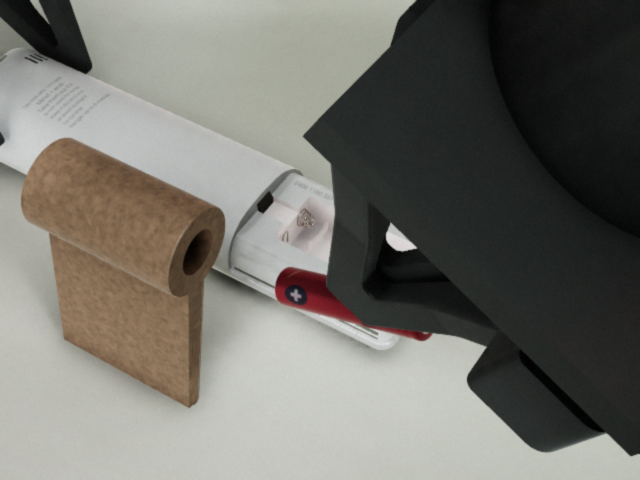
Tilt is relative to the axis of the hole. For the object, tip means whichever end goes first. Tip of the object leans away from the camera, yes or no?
Yes
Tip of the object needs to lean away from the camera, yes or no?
No
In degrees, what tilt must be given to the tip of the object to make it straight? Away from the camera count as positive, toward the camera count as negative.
-19°
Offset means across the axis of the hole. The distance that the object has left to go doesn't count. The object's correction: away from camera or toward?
Away from the camera.
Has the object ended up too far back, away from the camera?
No
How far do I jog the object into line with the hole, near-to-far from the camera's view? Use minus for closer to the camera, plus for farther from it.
+8 mm
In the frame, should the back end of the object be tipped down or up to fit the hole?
down
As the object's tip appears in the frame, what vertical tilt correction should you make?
Tip tilted up
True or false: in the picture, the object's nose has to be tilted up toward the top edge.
True
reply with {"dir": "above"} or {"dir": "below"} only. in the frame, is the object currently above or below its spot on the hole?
{"dir": "above"}
